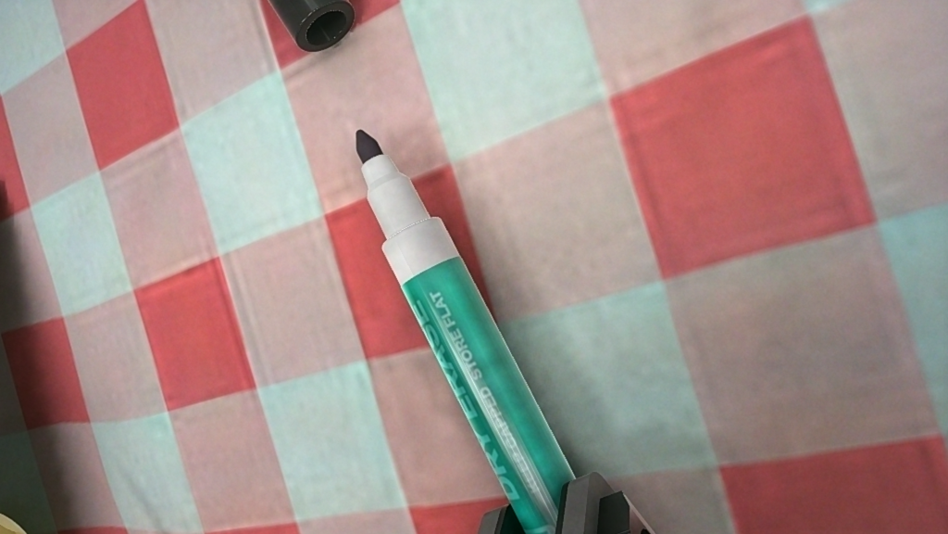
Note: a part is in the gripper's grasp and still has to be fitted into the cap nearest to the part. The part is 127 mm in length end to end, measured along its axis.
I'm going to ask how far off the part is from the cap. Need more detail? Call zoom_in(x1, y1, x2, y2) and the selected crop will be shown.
zoom_in(210, 0, 520, 310)
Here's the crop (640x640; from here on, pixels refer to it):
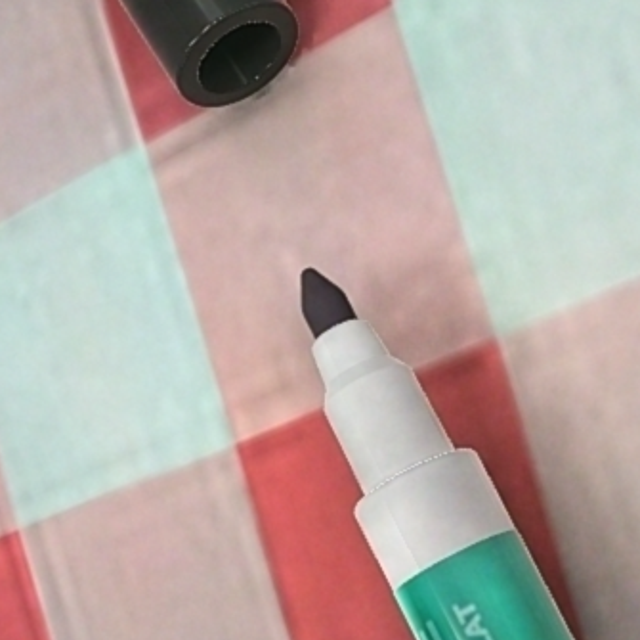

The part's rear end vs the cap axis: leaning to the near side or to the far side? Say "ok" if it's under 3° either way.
far side

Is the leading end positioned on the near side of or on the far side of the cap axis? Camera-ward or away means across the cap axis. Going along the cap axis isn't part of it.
near side

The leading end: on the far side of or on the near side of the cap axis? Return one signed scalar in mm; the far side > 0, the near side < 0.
-5.4

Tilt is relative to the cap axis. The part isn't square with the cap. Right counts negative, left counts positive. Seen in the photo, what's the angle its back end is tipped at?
7°

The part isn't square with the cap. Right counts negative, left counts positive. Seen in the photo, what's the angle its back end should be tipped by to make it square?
-7°
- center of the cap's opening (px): [240, 58]
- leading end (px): [306, 269]
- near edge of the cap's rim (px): [225, 34]
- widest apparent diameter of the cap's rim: 94 px
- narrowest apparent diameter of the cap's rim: 54 px
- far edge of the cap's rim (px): [254, 80]
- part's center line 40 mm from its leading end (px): [471, 593]
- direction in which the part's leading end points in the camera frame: [-0.46, -0.88, 0.10]
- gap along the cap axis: 28.7 mm
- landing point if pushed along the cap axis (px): [171, 73]
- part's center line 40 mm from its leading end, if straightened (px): [509, 565]
